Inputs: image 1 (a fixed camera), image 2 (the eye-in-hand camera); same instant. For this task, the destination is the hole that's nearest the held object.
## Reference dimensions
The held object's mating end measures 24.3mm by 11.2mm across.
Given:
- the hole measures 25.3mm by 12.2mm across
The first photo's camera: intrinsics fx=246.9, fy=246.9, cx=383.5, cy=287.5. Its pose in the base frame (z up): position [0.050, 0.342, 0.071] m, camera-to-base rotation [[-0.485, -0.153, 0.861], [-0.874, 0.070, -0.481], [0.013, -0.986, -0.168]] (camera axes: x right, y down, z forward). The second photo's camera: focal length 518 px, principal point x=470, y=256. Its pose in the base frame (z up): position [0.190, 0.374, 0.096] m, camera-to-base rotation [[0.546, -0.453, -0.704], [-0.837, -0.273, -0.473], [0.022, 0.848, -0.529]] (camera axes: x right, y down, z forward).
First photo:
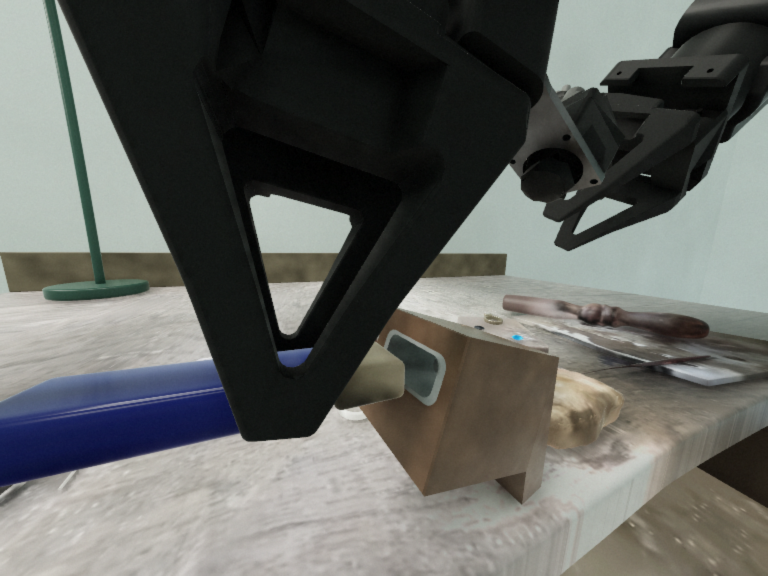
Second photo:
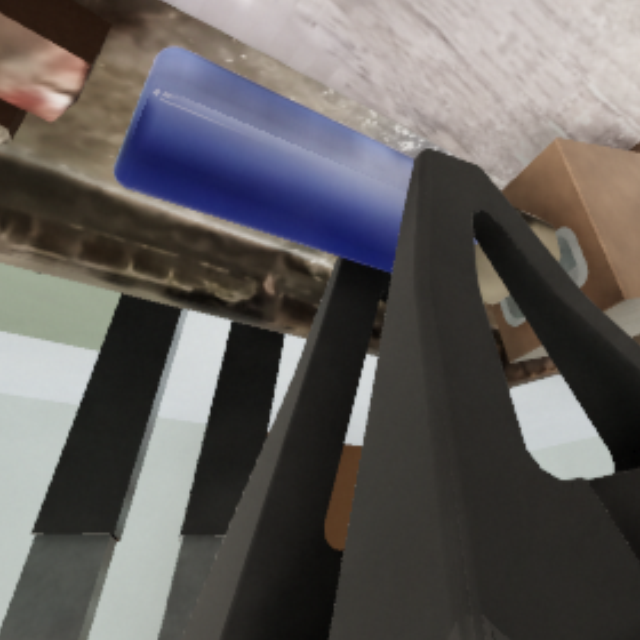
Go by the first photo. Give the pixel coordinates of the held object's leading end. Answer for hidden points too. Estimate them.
x=389, y=366
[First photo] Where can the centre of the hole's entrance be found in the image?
x=407, y=362
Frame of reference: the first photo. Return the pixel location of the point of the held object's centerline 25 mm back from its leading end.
x=305, y=379
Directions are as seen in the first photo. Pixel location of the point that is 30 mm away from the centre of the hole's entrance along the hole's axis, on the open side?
x=314, y=351
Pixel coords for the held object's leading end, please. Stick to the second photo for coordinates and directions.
x=524, y=266
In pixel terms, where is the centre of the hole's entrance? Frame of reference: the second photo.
x=537, y=279
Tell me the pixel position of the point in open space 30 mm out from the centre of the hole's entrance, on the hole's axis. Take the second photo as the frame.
x=432, y=284
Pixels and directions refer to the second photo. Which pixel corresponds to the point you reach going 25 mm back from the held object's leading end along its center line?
x=438, y=231
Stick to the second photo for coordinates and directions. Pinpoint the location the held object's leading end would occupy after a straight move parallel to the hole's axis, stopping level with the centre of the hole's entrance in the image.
x=539, y=265
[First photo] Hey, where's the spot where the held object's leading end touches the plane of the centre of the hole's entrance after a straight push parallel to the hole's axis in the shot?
x=401, y=367
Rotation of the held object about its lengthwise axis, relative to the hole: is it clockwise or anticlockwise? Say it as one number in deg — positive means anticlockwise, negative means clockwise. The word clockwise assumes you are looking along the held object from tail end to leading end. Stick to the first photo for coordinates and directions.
4
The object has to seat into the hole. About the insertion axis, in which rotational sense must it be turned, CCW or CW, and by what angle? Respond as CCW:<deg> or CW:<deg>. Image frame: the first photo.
CW:4
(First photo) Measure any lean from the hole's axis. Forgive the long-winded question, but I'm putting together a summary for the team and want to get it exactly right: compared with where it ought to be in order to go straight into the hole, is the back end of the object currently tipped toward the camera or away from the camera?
Away
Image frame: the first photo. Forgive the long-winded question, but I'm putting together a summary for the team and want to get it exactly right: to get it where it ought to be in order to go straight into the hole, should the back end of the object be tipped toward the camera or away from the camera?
Toward
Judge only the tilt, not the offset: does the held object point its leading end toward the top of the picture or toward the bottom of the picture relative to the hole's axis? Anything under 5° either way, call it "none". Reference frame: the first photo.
up
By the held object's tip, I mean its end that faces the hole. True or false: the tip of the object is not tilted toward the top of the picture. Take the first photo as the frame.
False
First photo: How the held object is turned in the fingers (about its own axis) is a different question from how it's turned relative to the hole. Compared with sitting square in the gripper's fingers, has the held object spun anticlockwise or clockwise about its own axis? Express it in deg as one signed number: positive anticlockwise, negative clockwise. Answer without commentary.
1
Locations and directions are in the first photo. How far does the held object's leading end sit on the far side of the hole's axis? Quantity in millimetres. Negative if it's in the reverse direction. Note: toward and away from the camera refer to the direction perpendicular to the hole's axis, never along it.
2.8
